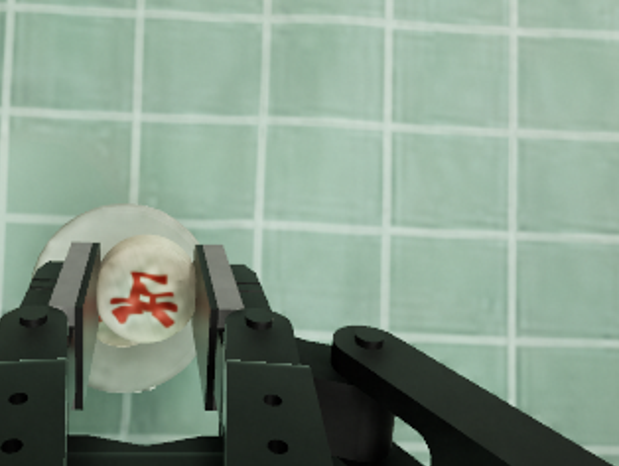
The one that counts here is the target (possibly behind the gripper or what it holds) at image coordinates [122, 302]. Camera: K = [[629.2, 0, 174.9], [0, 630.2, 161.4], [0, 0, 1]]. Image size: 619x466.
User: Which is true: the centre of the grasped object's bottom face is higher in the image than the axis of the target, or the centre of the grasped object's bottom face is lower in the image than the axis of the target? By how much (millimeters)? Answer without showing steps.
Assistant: higher, 8.3 mm

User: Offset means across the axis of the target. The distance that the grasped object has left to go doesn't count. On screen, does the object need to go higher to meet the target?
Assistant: No

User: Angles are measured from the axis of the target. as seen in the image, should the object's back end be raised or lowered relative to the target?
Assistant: it should be raised.

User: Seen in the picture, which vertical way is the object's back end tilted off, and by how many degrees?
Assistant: Down, 15.5°

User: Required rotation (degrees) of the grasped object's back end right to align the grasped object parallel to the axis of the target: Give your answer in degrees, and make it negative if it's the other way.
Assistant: -0.2
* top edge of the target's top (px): [123, 257]
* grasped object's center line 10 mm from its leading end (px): [146, 296]
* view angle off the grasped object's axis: 22.4°
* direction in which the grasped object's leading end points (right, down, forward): [-0.04, -0.20, 0.98]
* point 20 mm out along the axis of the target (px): [119, 315]
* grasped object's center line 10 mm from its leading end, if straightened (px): [146, 285]
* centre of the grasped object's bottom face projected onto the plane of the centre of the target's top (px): [147, 272]
